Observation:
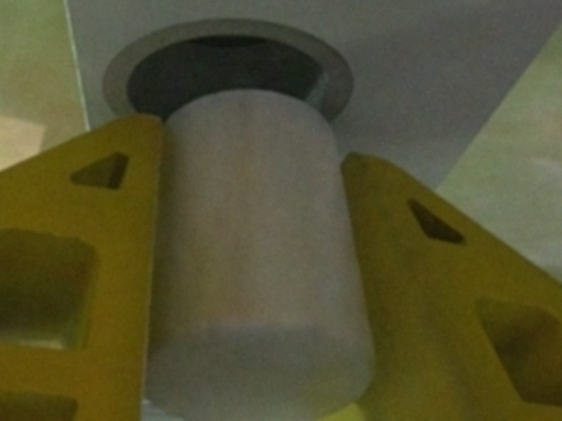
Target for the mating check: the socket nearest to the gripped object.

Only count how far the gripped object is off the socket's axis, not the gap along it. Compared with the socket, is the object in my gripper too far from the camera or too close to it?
It's too far from the camera.
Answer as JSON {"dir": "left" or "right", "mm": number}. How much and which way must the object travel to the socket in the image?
{"dir": "left", "mm": 2.1}
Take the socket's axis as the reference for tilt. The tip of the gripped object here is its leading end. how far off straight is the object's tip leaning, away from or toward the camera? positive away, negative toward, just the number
+11°
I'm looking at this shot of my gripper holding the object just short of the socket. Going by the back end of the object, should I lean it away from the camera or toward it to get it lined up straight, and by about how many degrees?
Away from the camera, 11°
